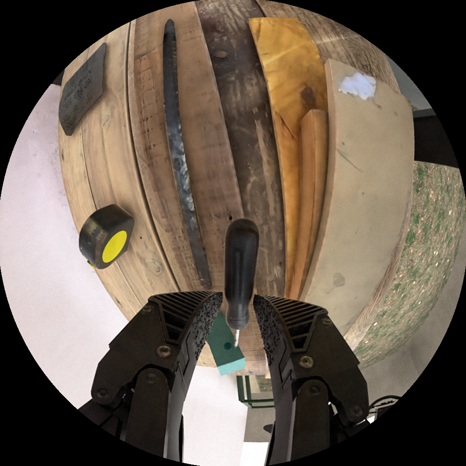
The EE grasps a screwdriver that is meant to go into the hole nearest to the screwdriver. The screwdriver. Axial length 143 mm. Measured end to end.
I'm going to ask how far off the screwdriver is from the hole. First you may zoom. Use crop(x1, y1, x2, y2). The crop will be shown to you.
crop(190, 310, 290, 410)
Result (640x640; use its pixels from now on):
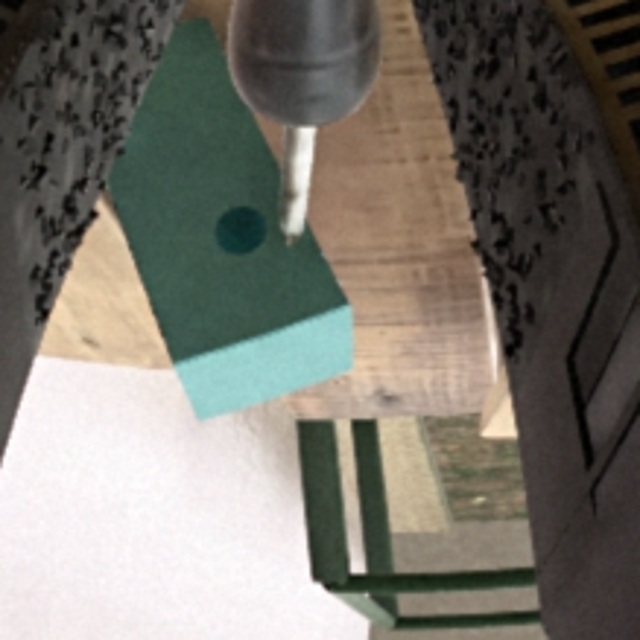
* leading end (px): (290, 244)
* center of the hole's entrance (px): (241, 230)
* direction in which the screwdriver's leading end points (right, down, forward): [-0.03, 0.91, 0.41]
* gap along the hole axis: 1 mm
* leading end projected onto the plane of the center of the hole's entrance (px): (290, 246)

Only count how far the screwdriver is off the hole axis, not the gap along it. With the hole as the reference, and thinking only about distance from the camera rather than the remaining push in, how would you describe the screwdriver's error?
Closer to the camera than the target

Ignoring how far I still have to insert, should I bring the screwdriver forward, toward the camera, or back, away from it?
I should bring it back.

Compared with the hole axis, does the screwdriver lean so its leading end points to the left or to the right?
left

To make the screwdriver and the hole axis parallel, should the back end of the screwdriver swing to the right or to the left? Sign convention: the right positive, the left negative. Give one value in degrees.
-5

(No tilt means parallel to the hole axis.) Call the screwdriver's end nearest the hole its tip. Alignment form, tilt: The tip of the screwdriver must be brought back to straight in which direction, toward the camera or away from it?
The tip must be brought back 2° toward the camera.

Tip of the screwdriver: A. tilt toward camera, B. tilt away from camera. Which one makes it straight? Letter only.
A
